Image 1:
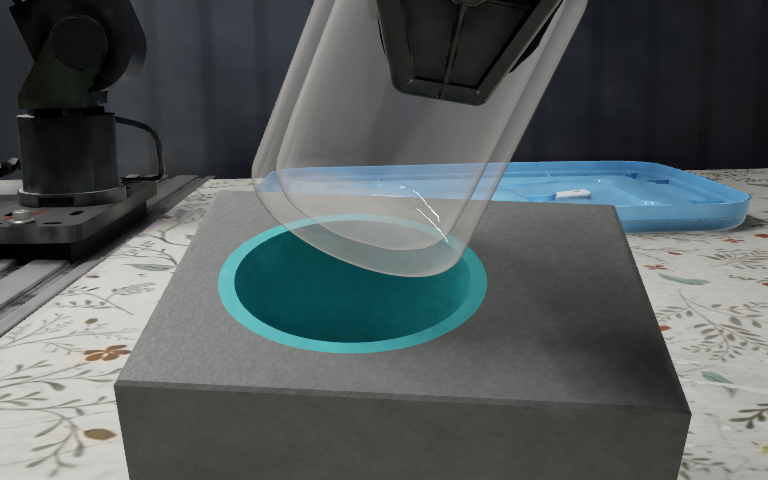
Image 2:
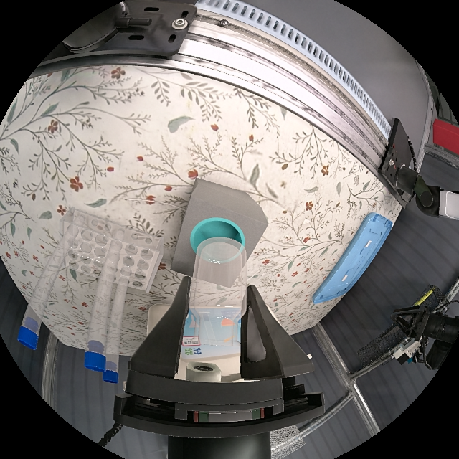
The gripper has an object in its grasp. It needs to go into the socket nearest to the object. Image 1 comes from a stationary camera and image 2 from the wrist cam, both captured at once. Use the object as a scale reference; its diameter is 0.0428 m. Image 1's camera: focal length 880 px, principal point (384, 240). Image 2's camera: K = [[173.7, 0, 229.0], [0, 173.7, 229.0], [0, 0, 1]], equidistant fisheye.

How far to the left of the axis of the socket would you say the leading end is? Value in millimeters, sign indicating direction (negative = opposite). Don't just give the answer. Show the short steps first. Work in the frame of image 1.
Leading end at (351, 224), socket at (353, 274)
Gap along the axis ≈ 8.1 mm
Pushed straight in, it lands at (352, 262)
Its miss has a component of 0.9 px to the left
Scale that way ≈ 5.22 px/mm
Offset = 0.9 / 5.22 = 0.2 mm
=> 0.2

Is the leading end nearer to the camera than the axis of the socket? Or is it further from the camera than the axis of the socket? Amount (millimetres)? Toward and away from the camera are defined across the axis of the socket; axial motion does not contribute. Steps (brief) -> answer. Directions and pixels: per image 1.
Image 1: leading end at (351, 224), socket at (353, 274)
Image 2: leading end at (221, 248), socket at (217, 242)
Let g be the gap along the axis, d the offset away from image 1's camera, and s the offset to the right in image 1
s ≈ -0.2 mm
In image 1 it looks 9.4 mm out along the axis: 0.86 g + 0.51 d = 9.4
In image 2 it looks 4.7 mm across the axis (right is positive): 0.99 d - 0.14 s = 4.7
Solving: g = 8.1 mm, d = 4.7 mm
=> 4.7 mm further

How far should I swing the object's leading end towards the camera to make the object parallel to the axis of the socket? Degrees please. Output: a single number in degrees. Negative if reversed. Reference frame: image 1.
-5

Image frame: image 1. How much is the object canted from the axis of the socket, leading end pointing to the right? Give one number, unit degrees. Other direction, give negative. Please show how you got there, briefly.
Leading end at (351, 224)
20 mm back along its center line: (393, 130)
If it were straight, that would be at (351, 125)
The difference has a component of 42.2 px to the right
At about 5.55 px/mm, that's 42.2 / 5.55 = 7.6 mm
Its tail end leans asin(7.6 / 20) = 22° that way, so its leading end points to the left
=> -22
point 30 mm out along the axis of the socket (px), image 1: (352, 125)
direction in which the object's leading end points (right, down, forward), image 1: [-0.39, 0.85, 0.36]
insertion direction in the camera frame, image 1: [-0.01, 0.88, 0.48]
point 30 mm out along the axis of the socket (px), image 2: (214, 264)
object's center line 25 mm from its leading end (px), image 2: (219, 274)
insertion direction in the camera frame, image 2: [0.01, -0.50, 0.87]
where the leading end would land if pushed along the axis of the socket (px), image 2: (222, 243)

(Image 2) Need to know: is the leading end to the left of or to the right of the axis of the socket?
right

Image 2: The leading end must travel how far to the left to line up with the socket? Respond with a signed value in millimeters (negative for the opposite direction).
4.7
